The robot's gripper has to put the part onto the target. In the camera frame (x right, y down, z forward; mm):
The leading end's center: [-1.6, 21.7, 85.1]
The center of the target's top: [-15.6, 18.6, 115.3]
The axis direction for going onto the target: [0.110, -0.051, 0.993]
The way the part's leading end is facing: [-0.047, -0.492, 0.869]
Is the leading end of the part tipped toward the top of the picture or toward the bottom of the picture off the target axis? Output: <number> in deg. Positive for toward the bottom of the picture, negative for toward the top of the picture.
-26

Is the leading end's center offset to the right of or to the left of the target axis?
right

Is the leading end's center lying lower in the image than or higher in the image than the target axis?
lower

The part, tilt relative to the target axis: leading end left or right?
left
